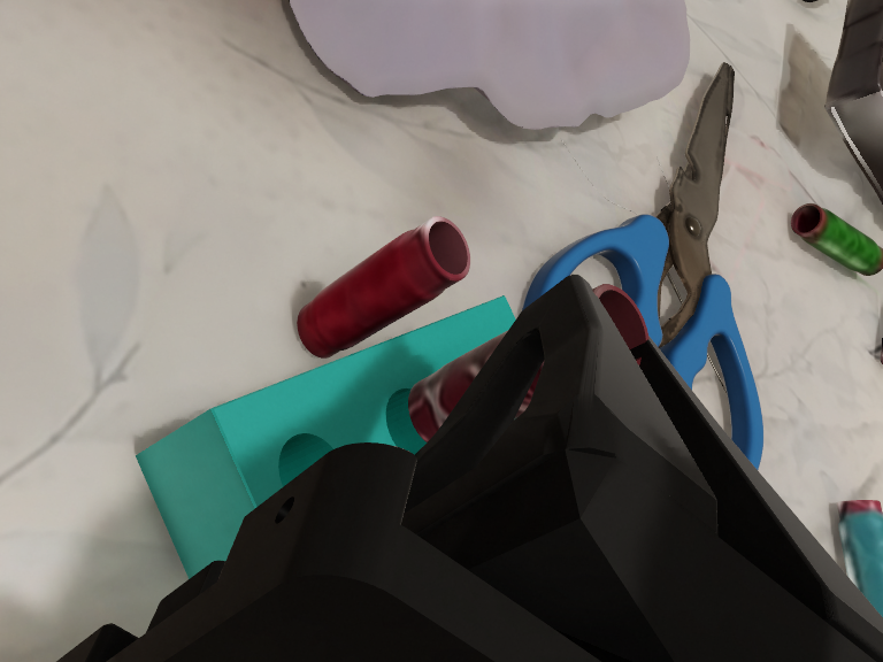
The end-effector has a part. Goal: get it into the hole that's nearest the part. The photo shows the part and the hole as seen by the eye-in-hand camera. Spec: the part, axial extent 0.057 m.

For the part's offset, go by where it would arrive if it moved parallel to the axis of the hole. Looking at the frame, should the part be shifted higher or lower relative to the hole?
Lower
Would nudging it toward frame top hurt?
Yes
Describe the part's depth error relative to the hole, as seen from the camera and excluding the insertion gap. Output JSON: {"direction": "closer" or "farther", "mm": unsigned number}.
{"direction": "farther", "mm": 2.5}
